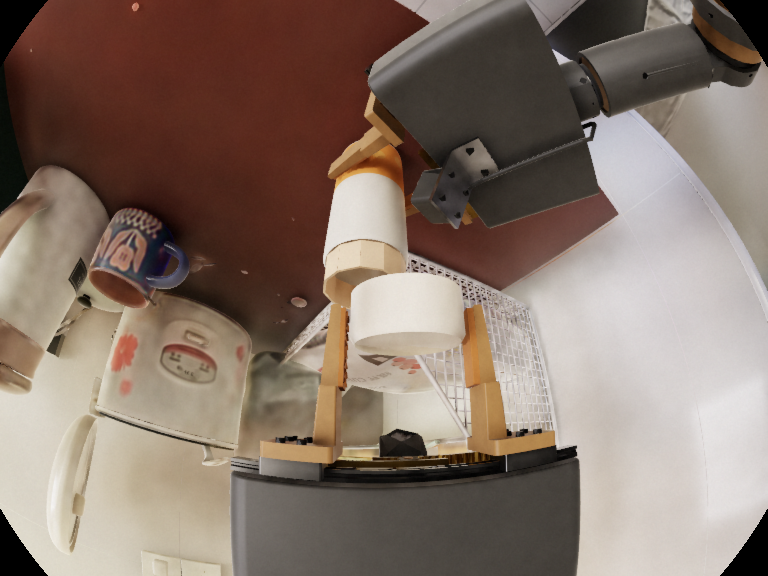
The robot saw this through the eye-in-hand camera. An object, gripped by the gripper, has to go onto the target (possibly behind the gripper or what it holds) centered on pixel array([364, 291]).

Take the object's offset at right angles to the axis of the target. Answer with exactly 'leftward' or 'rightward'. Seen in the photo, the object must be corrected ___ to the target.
leftward

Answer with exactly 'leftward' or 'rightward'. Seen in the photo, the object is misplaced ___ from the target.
rightward

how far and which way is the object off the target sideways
21 mm right

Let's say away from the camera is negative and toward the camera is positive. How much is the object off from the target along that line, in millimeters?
+24 mm

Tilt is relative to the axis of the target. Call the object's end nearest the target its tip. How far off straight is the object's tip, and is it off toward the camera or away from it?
9.1°, toward the camera

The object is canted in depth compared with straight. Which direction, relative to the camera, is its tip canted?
Toward the camera

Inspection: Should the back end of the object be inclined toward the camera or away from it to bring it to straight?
The back end should be inclined 9.1° toward the camera.
